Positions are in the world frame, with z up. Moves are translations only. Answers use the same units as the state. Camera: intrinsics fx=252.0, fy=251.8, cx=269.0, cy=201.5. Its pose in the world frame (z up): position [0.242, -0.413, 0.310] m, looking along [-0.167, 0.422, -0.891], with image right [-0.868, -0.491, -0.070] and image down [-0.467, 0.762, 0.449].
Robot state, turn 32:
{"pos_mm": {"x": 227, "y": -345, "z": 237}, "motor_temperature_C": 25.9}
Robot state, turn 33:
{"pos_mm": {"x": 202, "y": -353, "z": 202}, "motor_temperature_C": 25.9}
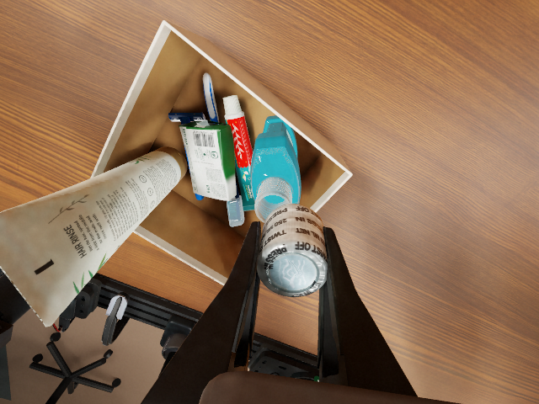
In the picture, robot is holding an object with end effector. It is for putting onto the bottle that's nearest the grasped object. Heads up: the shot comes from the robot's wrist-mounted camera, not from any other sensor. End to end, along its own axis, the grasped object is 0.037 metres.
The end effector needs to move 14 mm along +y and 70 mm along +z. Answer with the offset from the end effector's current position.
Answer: {"x": 0, "y": 14, "z": 70}

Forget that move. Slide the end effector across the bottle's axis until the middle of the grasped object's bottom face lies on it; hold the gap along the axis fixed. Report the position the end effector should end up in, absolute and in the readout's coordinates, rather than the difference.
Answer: {"x": 212, "y": -345, "z": 202}

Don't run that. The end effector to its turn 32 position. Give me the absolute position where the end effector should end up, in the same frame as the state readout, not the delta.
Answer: {"x": 227, "y": -345, "z": 237}
